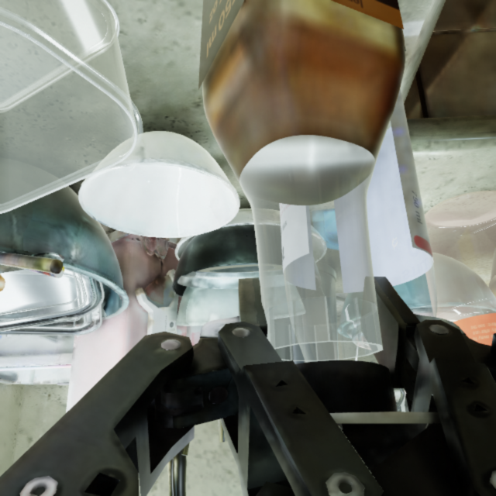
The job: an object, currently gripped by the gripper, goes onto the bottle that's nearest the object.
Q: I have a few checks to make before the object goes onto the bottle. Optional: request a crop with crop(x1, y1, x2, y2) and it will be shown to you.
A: crop(190, 246, 440, 496)
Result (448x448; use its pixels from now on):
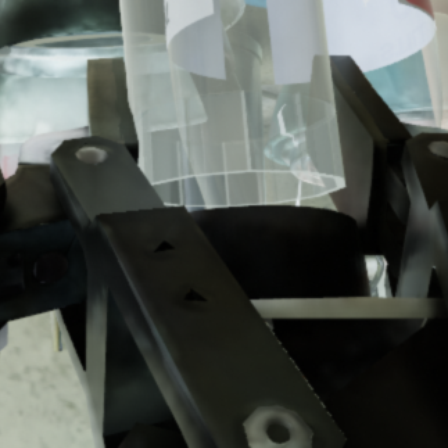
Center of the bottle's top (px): [237, 190]
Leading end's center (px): [239, 235]
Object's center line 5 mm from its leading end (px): [242, 264]
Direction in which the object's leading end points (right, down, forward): [-0.03, -0.88, 0.47]
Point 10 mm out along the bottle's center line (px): [242, 253]
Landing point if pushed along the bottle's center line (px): [236, 200]
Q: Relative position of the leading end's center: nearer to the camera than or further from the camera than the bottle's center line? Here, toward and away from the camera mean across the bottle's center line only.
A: Further
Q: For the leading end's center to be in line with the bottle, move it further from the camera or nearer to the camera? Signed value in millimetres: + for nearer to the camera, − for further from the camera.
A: 11
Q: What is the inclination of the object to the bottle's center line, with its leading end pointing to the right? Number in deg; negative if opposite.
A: -1
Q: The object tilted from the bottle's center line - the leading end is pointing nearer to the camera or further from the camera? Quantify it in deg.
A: 6° further
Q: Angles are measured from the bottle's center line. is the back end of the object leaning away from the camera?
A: no
